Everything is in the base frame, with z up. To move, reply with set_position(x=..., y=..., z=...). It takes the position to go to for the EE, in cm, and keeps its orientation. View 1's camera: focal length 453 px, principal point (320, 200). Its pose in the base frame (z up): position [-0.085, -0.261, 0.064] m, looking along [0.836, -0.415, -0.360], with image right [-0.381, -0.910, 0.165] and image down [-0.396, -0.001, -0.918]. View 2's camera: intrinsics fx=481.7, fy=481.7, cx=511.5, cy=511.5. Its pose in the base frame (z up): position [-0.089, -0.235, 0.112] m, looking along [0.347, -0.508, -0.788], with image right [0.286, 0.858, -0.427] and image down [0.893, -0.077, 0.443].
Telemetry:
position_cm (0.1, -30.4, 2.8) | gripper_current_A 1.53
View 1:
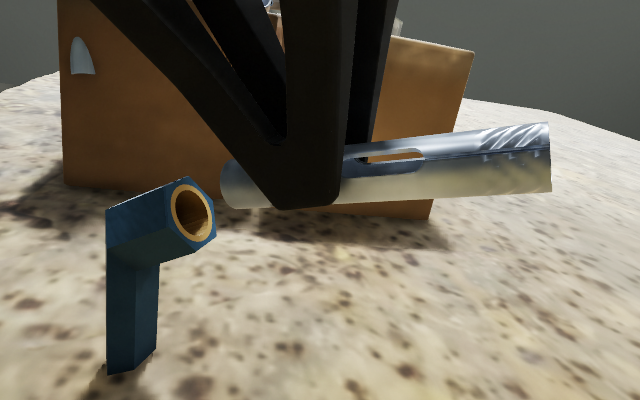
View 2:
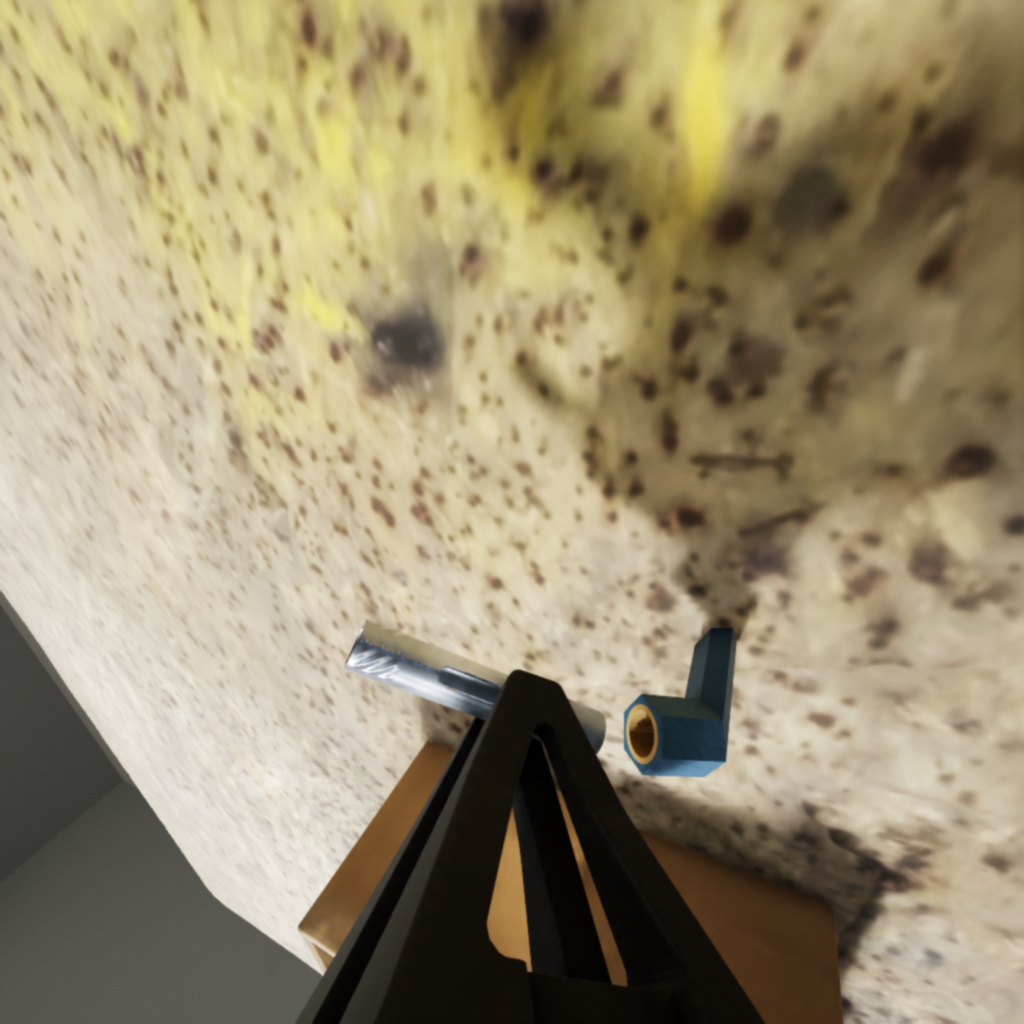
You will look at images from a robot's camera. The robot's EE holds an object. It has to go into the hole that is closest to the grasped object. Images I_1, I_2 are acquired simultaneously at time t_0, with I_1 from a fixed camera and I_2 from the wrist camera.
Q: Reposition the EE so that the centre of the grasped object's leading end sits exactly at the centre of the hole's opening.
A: set_position(x=1.5, y=-29.6, z=1.4)
